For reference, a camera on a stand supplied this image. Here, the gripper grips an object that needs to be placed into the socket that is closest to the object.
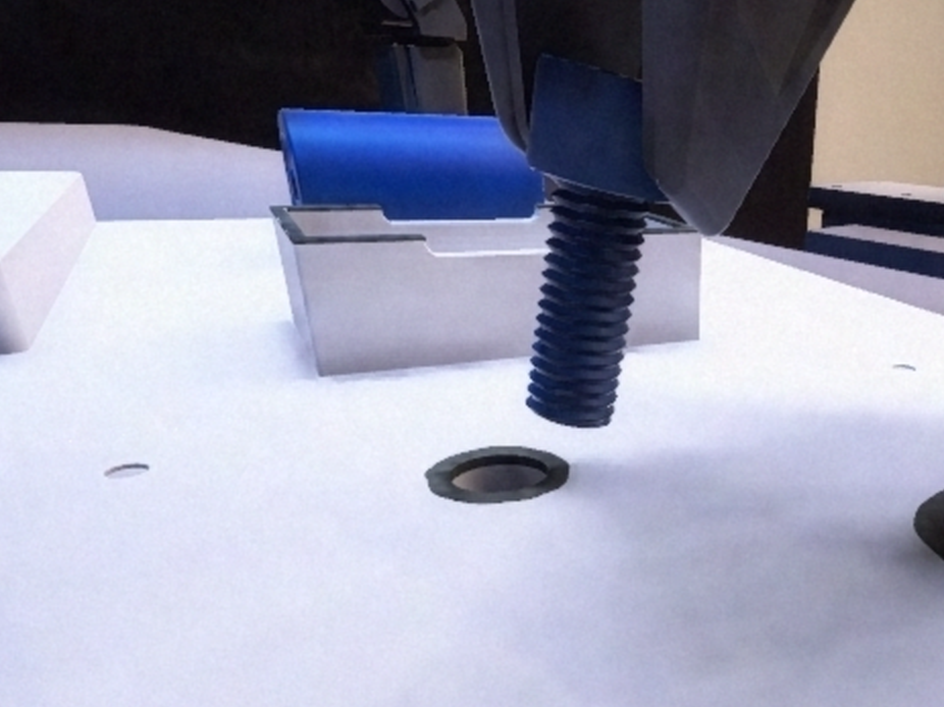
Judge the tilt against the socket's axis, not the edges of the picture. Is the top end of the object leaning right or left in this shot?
Right.
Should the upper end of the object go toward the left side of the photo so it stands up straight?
Yes
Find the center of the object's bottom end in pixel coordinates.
(569, 412)
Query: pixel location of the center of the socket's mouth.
(499, 472)
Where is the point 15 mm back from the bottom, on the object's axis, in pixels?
(594, 246)
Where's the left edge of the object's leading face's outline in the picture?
(524, 406)
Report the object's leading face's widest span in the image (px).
89
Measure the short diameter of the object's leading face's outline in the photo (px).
29
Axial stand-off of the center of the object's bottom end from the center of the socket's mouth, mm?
5.5 mm
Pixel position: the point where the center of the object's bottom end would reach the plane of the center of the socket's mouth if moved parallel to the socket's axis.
(572, 467)
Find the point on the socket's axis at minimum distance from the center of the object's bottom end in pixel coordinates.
(493, 416)
